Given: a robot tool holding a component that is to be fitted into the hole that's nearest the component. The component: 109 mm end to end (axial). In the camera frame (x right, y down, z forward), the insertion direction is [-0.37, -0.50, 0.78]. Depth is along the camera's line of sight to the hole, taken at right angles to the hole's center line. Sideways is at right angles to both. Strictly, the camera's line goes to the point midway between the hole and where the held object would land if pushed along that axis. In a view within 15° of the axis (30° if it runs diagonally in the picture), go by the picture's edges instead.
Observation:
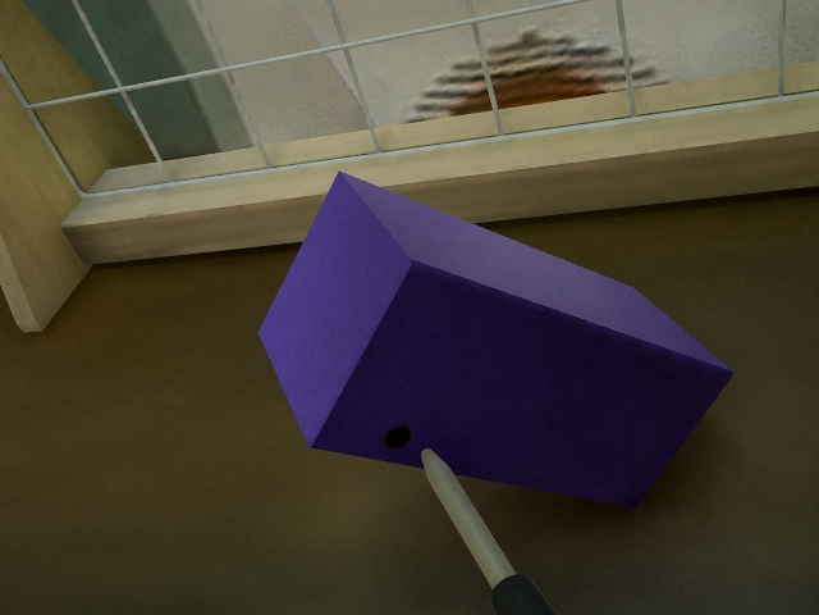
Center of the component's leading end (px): [426, 453]
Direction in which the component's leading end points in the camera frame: [-0.38, -0.53, 0.76]

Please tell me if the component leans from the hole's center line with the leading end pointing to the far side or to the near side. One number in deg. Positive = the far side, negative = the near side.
-2
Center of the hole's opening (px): [398, 437]
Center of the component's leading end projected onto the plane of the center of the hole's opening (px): [415, 434]

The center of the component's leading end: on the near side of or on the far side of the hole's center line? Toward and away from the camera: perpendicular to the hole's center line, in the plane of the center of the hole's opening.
Far side

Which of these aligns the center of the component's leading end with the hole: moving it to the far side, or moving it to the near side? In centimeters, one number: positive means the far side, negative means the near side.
-0.19
